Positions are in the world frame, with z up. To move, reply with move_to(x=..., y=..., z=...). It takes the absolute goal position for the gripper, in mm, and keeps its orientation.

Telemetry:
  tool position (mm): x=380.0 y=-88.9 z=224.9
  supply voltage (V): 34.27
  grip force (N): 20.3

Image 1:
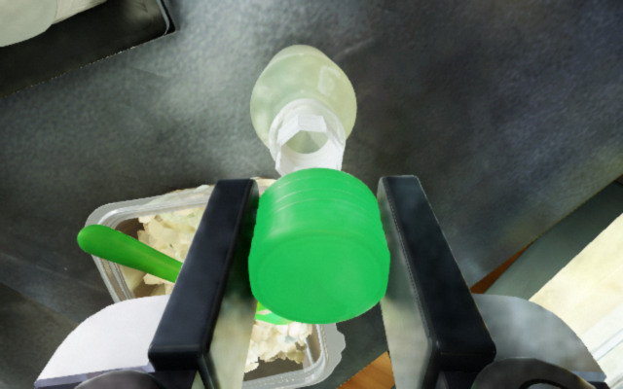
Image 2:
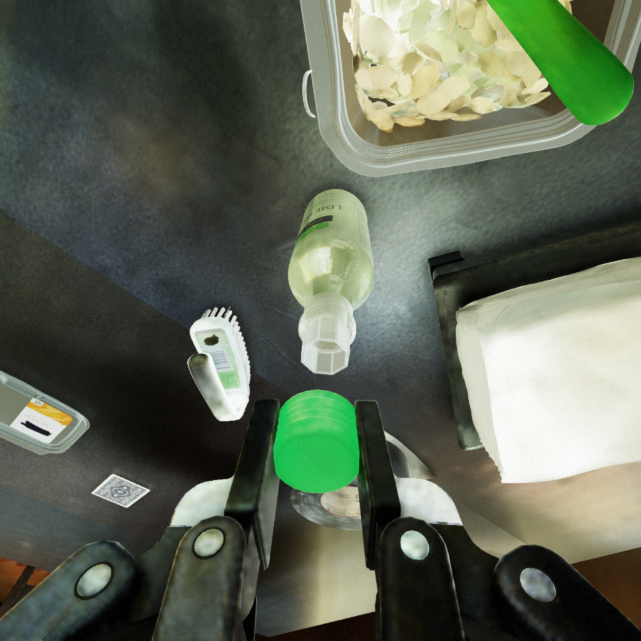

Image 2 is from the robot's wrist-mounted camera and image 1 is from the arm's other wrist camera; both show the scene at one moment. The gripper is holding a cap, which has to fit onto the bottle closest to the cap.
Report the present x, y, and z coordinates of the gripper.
x=380.0 y=-88.9 z=224.9
